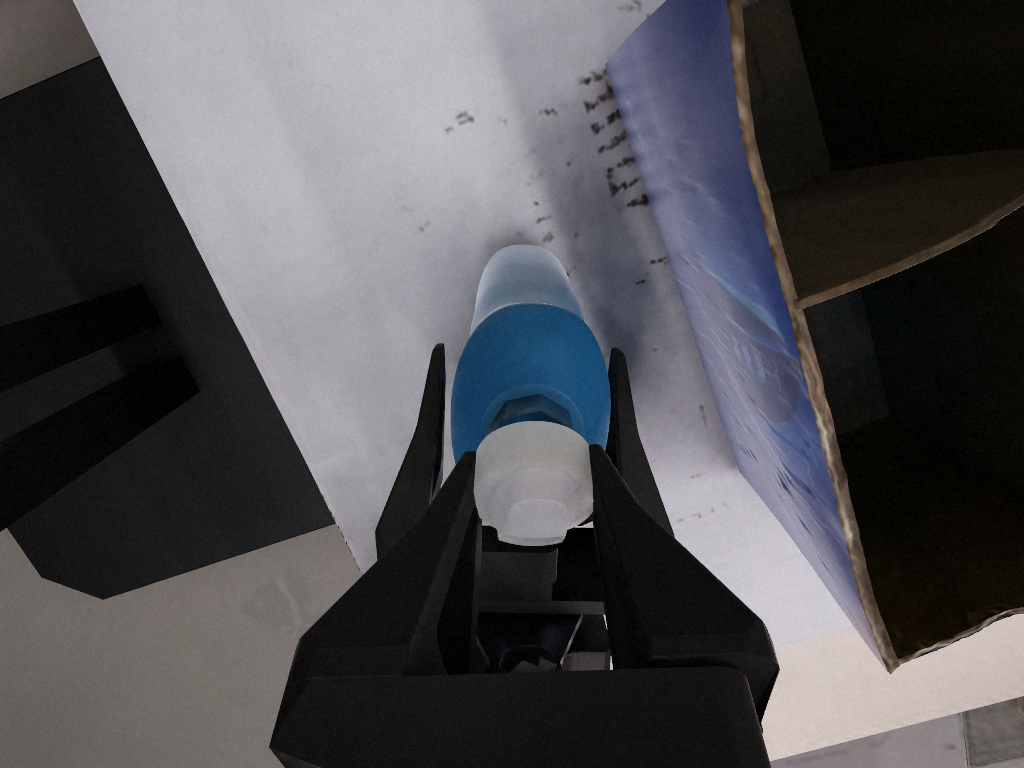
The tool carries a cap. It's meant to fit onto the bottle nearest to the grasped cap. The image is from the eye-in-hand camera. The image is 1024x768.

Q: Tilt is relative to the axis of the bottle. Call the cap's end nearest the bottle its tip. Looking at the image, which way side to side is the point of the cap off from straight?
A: Right
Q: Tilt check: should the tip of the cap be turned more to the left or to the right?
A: left
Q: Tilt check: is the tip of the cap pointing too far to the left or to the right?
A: right
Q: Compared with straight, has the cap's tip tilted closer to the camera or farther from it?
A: Closer to the camera.
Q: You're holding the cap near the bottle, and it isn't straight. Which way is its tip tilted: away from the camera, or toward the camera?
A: toward
